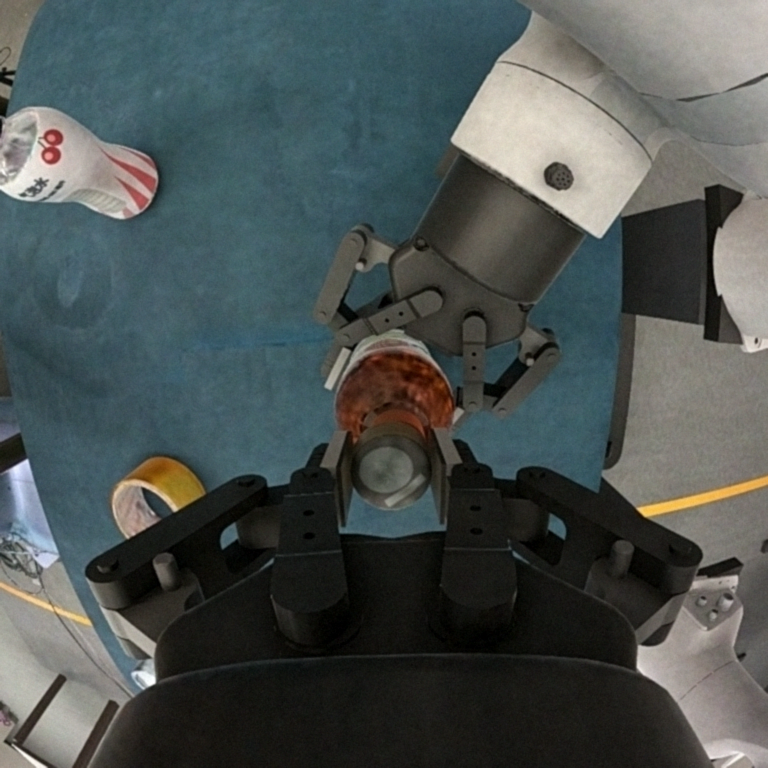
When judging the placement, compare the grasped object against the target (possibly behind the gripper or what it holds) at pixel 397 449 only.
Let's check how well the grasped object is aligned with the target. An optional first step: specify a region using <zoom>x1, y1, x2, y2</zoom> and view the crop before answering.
<zoom>330, 400, 450, 520</zoom>
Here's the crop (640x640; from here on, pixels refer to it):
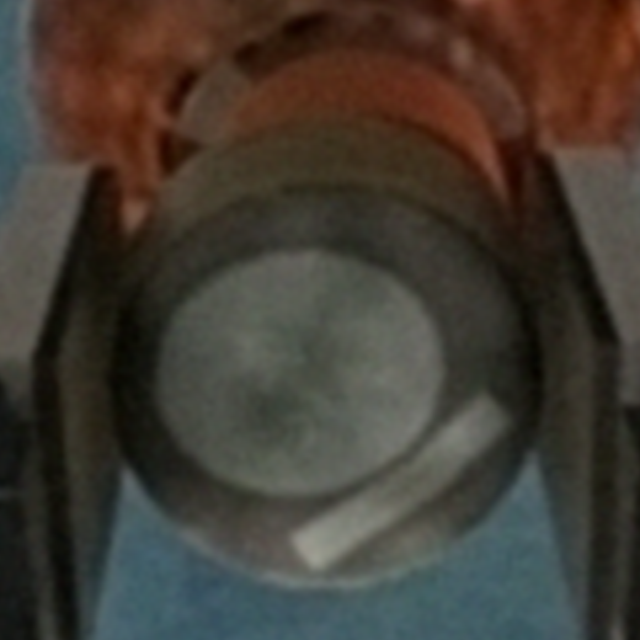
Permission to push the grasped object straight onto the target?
Not yet. Tilt the grasped object's back end 5 degrees further from the camera, pivoting on its leading end. Move the grasped object 2.9 mm to the right. Then slide it straight on.
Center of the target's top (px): [358, 261]
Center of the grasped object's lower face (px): [324, 311]
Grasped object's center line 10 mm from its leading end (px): [326, 357]
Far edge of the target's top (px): [368, 404]
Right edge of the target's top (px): [517, 250]
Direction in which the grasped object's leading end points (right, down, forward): [0.00, -0.14, 0.99]
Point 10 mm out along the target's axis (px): [363, 313]
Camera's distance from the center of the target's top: 16.9 cm
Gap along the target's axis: 10.4 mm
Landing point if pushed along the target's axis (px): [322, 258]
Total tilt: 5 degrees
